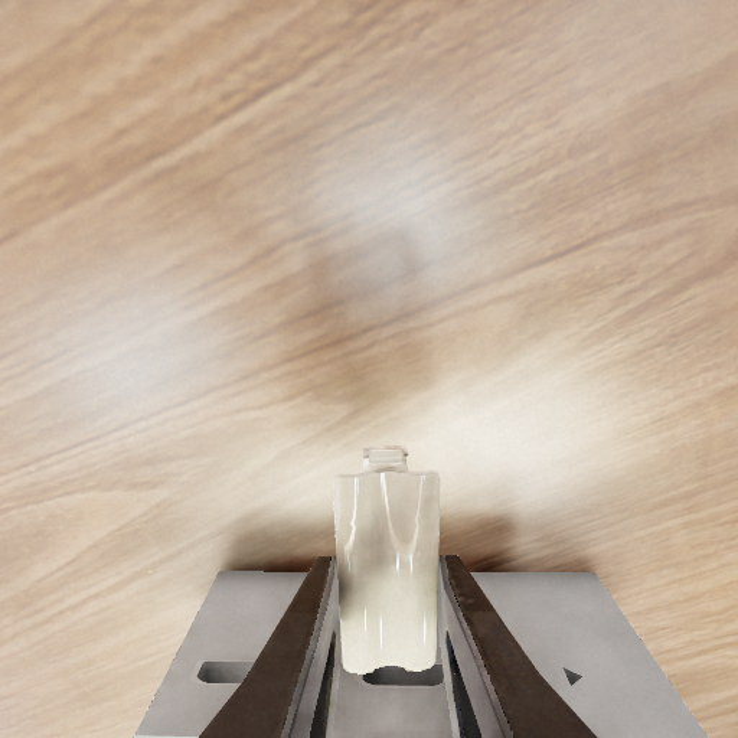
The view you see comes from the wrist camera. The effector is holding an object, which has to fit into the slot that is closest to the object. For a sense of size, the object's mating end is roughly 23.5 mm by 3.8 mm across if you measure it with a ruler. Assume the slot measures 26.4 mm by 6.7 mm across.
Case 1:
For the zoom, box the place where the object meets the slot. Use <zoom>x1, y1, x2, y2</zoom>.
<zoom>170, 328, 580, 738</zoom>
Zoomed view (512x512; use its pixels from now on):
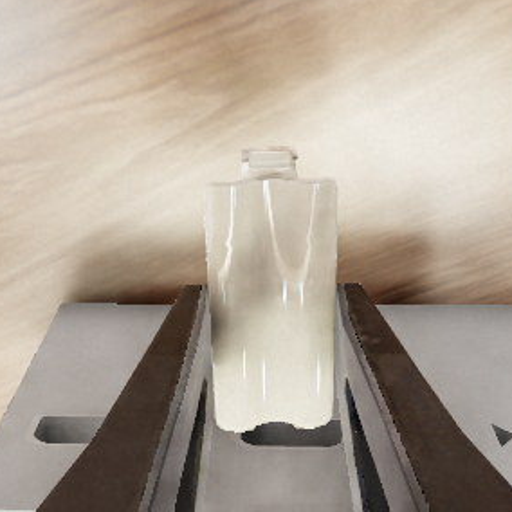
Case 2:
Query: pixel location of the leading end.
(274, 427)
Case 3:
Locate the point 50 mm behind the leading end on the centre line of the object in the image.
(271, 212)
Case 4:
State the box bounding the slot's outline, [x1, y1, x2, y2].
[239, 418, 345, 446]
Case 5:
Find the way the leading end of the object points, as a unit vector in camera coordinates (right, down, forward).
[0.02, 0.97, 0.26]
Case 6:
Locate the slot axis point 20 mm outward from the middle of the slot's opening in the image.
(292, 370)
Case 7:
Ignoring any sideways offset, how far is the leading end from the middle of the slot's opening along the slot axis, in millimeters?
24.2 mm
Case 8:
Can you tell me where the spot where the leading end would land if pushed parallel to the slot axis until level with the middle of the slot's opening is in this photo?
(274, 510)
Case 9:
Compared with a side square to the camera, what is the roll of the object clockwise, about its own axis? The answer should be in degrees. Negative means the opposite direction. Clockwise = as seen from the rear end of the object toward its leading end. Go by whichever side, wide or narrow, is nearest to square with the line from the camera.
-4.1
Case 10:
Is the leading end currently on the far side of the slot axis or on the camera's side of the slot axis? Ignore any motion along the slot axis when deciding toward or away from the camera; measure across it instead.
Camera's side
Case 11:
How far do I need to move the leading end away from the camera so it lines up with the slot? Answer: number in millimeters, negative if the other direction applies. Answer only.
+16.6
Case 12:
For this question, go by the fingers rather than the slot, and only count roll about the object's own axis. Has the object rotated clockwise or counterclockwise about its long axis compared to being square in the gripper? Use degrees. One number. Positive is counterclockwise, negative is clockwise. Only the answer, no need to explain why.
+2.8
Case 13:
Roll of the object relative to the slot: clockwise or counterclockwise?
Counterclockwise
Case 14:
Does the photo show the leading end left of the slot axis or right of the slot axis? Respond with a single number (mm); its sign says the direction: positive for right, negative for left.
-4.0
